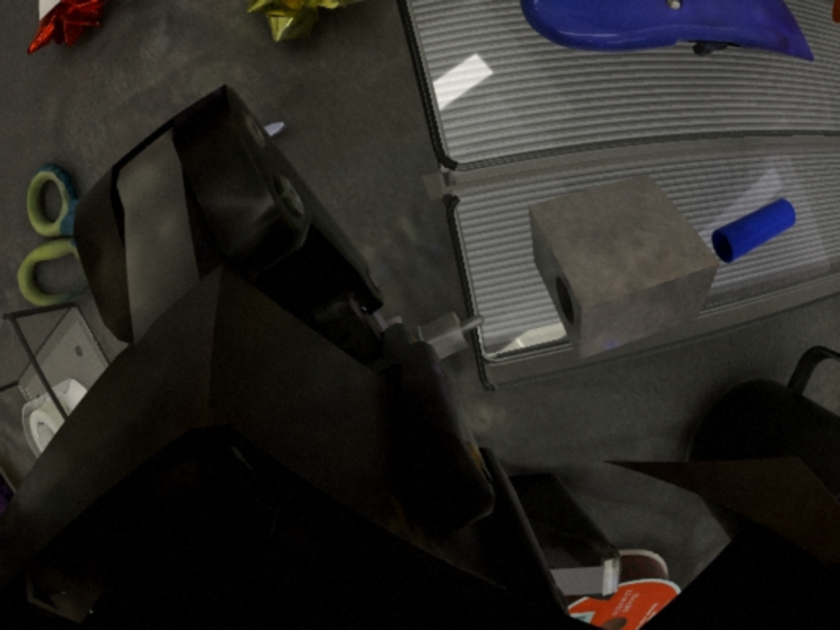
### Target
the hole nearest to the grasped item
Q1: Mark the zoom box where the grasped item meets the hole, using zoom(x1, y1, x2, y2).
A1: zoom(420, 170, 630, 380)
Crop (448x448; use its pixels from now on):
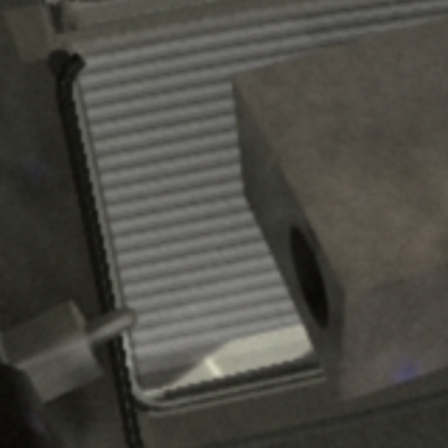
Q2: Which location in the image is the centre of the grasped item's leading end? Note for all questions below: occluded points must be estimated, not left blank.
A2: (137, 312)
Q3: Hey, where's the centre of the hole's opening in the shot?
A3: (308, 276)
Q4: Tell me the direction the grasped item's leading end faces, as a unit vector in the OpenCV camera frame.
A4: [0.88, -0.44, -0.18]
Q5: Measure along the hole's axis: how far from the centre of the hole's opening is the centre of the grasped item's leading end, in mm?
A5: 28 mm
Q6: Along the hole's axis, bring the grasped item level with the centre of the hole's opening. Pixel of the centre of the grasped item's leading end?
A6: (308, 260)
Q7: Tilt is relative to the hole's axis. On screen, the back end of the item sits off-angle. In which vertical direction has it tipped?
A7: Down
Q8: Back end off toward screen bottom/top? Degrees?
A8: Toward screen bottom, 9°
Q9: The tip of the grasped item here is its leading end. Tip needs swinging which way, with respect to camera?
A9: Away from the camera.
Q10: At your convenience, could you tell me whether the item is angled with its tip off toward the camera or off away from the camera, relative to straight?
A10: Toward
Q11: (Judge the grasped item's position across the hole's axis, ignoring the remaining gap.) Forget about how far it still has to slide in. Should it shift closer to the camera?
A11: No
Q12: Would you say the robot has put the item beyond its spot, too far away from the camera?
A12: No
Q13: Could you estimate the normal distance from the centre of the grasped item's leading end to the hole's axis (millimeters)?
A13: 4 mm
